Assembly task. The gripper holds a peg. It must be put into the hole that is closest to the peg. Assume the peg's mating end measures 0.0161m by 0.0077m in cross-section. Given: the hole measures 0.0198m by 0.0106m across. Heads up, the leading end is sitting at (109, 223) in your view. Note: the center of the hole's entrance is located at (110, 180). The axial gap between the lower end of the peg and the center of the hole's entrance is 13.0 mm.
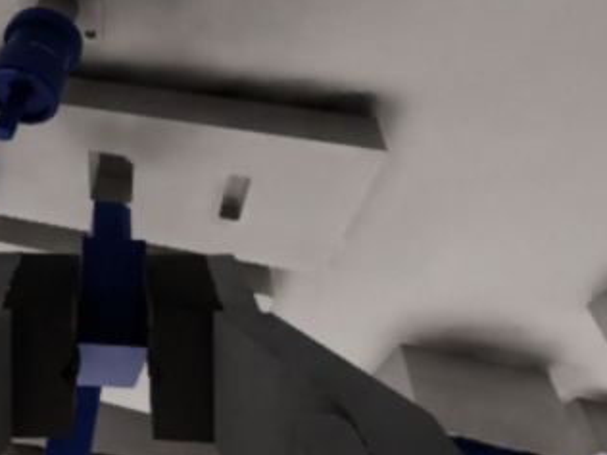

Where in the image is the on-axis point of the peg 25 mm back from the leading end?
(108, 365)

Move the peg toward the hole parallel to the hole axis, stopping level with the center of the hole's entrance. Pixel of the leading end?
(119, 171)

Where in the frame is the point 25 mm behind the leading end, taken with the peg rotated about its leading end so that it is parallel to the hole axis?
(82, 360)

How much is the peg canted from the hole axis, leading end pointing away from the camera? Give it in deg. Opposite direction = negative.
0

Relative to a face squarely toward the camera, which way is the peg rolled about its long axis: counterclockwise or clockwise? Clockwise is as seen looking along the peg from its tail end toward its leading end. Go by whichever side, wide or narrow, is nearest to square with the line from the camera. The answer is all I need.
Clockwise

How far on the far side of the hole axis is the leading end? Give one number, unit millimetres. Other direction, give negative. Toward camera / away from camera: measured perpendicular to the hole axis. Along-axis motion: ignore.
-4

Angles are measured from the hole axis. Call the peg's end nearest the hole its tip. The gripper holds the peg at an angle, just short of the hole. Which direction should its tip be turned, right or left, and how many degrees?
Right, 10 degrees

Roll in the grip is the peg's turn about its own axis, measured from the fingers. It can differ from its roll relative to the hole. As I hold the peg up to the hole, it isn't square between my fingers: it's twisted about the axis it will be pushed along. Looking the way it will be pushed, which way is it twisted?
Clockwise

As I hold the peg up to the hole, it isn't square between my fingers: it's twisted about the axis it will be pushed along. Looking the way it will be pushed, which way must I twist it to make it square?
Counterclockwise
